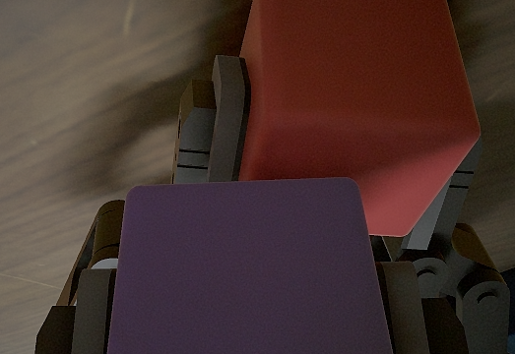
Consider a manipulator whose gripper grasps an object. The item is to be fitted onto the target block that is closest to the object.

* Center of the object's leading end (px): (243, 249)
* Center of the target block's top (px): (348, 187)
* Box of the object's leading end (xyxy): [126, 171, 357, 312]
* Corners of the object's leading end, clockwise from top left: (126, 180), (357, 171), (341, 306), (152, 312)
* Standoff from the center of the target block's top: 13.6 mm
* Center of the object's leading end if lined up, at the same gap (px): (355, 246)
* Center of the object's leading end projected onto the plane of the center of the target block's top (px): (242, 191)
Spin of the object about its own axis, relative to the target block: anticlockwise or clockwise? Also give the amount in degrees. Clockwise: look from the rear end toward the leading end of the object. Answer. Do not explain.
10° anticlockwise
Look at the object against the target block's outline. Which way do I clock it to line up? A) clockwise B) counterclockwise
A
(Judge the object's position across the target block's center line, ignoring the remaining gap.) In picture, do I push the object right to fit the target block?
Yes
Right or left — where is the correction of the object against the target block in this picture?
Right
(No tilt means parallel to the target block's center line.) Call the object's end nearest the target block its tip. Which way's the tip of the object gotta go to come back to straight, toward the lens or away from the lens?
Toward
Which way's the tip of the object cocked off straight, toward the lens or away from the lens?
Away
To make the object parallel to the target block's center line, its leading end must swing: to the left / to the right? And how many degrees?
1° right
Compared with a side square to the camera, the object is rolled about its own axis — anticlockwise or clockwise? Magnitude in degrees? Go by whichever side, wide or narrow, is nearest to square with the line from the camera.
0°
